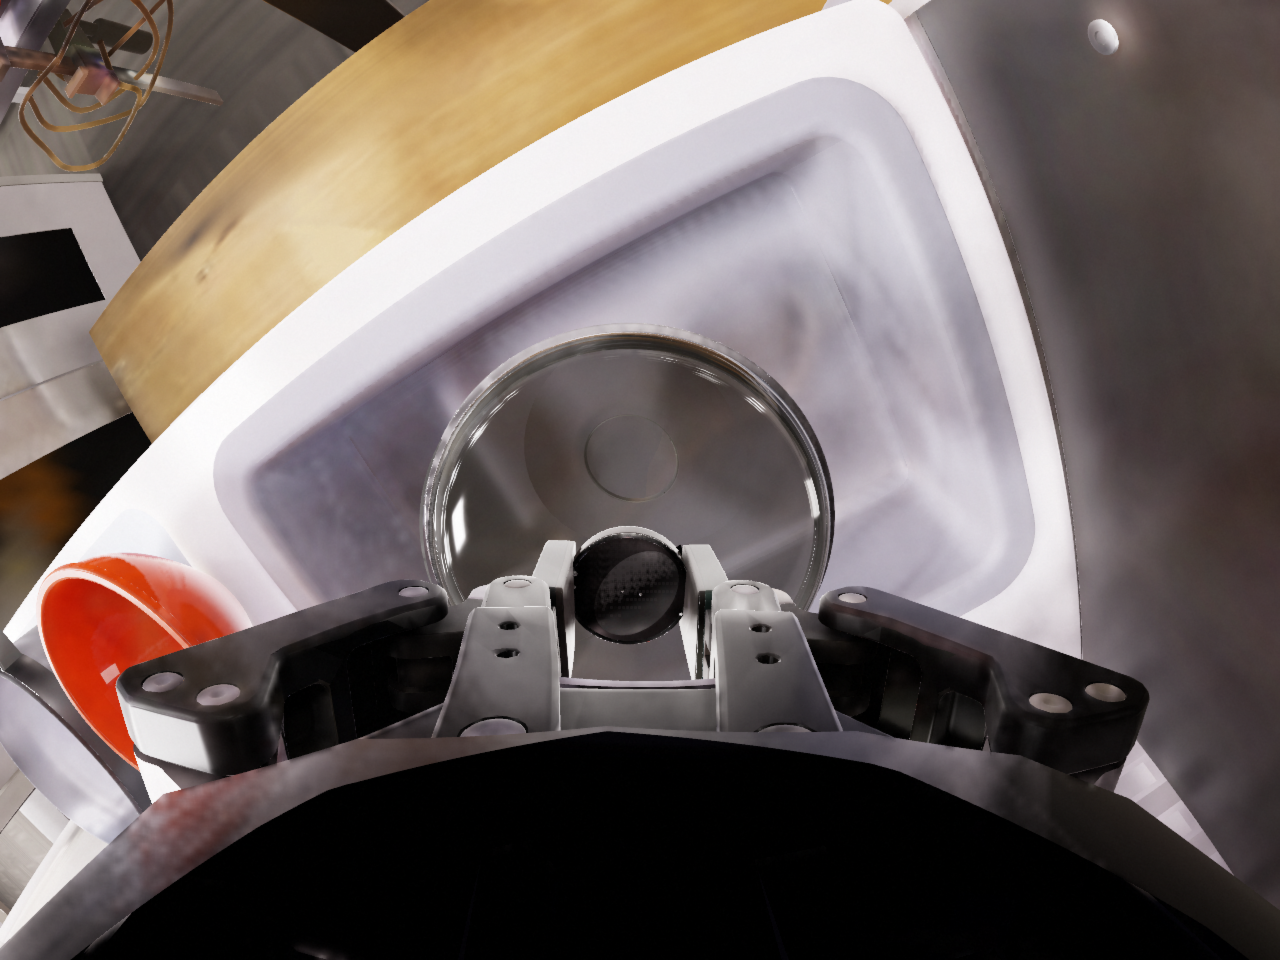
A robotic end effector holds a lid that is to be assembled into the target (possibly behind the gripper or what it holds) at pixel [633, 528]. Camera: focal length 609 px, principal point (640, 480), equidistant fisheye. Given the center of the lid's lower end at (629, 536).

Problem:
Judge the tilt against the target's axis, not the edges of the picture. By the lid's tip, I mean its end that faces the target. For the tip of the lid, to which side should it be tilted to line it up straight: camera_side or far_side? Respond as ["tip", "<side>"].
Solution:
["tip", "camera_side"]

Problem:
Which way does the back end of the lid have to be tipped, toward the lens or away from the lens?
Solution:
Away from the lens

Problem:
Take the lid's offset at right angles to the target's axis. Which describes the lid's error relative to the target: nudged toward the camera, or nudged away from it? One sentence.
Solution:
It's nudged toward the camera.

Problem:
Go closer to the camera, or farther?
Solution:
Farther.

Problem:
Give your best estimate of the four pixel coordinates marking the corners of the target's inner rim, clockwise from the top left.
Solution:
(238, 481), (853, 118), (1008, 560), (492, 782)

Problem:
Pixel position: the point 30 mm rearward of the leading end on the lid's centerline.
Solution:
(628, 581)

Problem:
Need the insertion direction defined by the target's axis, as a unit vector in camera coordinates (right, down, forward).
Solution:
[-0.01, -0.38, 0.92]

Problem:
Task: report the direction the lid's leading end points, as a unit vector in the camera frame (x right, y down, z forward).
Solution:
[-0.01, -0.29, 0.96]

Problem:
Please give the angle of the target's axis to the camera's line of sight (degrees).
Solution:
27°

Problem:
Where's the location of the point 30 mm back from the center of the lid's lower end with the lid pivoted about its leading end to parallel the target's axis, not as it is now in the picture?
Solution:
(628, 592)

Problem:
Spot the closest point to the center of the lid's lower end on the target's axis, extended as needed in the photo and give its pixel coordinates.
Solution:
(632, 544)

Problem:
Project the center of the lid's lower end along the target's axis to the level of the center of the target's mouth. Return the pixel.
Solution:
(629, 520)
